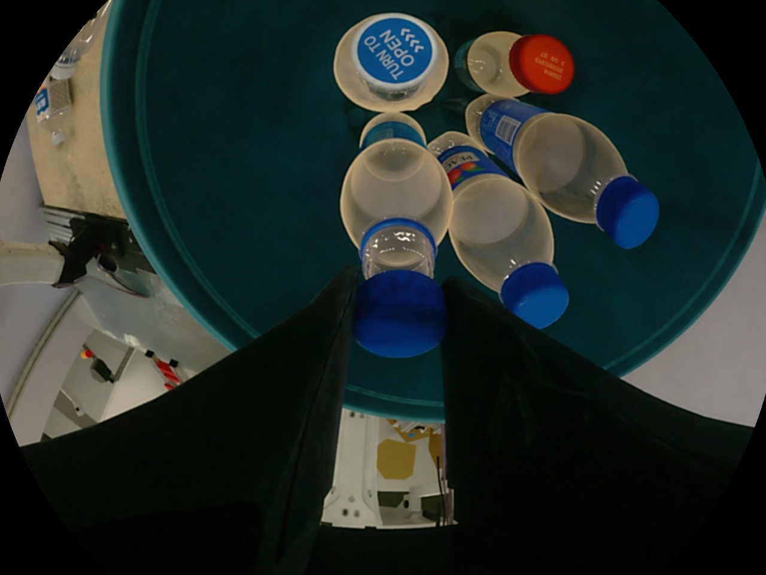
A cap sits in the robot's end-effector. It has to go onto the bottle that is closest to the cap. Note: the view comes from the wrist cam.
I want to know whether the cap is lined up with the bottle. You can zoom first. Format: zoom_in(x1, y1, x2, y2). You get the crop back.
zoom_in(340, 230, 470, 360)
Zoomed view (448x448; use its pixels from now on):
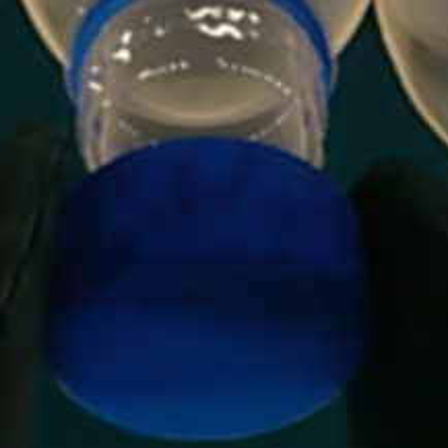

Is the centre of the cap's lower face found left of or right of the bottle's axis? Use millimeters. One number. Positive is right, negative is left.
0

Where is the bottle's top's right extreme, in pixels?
[321, 151]

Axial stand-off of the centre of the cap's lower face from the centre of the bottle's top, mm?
12 mm

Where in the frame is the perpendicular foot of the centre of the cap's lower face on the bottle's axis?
[206, 239]

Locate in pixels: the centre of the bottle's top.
[203, 154]

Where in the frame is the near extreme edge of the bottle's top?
[200, 57]

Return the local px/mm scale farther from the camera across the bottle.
7.2

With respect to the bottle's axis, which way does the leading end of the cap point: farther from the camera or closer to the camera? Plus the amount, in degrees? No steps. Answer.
1° closer

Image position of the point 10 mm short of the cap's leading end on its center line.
[207, 336]

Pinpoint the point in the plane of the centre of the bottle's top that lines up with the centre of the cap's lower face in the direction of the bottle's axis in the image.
[201, 169]

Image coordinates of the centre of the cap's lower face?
[203, 254]

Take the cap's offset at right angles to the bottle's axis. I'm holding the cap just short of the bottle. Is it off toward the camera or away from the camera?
It's off away from the camera.

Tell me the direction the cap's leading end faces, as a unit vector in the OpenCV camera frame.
[0.00, -0.70, 0.72]
